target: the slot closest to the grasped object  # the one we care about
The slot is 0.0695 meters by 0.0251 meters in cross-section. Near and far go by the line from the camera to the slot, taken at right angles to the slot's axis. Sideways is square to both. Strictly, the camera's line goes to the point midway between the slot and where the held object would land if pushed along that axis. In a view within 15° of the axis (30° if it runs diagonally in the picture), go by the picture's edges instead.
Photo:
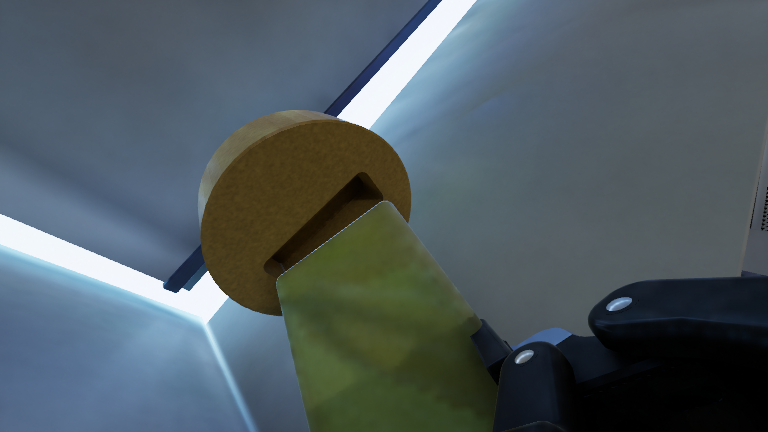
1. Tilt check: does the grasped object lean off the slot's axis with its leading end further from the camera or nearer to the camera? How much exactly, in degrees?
nearer, 10°

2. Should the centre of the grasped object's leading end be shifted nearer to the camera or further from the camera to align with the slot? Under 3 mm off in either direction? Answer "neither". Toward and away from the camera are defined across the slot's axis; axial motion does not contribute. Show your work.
Leading end at (340, 246), slot at (328, 230)
Gap along the axis ≈ 10.2 mm
Pushed straight in, it lands at (331, 236)
Its miss has a component of 7.2 px further from the camera
Scale that way ≈ 1.53 px/mm
Offset = 7.2 / 1.53 = 4.7 mm
Answer: nearer

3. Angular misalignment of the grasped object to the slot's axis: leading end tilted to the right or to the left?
right

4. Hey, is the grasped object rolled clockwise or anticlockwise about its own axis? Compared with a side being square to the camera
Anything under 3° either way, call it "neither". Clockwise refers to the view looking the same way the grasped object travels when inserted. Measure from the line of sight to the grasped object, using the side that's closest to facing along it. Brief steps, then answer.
Across its leading end, its midline runs from (288, 284) to (392, 208)
Square to the camera, that would run from (277, 276) to (396, 218)
So it's rolled about 17° anticlockwise
Answer: anticlockwise

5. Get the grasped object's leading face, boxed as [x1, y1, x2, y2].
[273, 196, 399, 290]

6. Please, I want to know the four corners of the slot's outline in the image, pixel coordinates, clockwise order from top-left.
(258, 268), (363, 168), (386, 199), (295, 289)

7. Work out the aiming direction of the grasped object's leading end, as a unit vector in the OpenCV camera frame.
[-0.44, -0.63, 0.64]

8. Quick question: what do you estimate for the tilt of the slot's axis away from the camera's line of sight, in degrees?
36°

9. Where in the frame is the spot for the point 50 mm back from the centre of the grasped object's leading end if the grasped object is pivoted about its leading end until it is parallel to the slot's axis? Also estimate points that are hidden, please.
(397, 313)
